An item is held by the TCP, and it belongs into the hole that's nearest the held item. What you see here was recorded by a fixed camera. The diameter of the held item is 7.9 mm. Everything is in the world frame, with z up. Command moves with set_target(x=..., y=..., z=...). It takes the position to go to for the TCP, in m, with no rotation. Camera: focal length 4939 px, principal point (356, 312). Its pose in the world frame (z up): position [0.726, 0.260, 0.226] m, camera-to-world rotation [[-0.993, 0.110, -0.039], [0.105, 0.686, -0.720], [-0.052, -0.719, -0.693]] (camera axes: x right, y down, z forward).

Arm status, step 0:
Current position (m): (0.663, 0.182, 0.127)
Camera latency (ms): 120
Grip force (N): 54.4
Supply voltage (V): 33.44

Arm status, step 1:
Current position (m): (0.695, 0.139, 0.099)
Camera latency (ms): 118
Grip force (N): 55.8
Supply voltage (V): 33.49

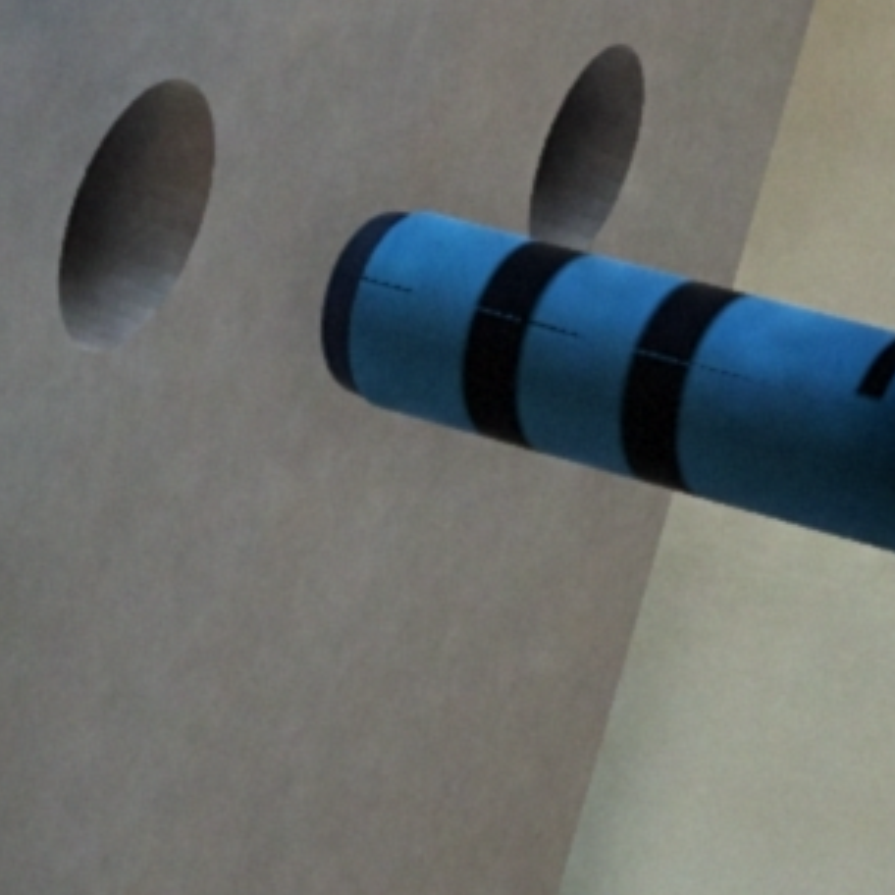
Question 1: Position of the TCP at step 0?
(0.663, 0.182, 0.127)

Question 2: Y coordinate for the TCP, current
0.139 m
